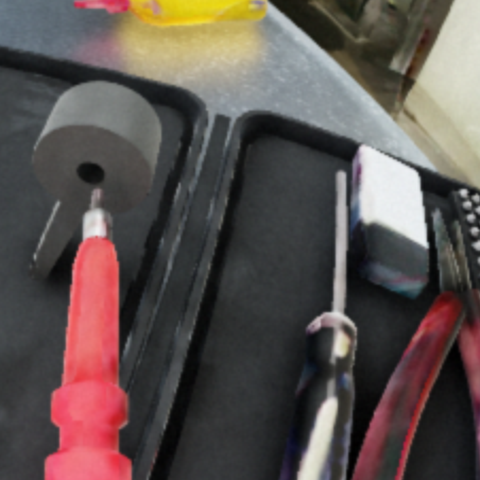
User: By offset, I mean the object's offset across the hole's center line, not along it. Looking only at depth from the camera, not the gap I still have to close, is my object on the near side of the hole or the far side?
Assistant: It's on the far side.

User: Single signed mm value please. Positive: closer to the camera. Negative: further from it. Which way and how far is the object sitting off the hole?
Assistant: -2.1

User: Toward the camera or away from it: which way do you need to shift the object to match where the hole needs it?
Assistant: Toward

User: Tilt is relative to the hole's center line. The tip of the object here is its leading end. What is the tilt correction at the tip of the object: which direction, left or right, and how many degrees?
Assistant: Right, 11°

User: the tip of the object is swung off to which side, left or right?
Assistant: left

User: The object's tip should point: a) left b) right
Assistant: b

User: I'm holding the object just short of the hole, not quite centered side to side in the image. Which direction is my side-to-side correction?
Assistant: Leftward.
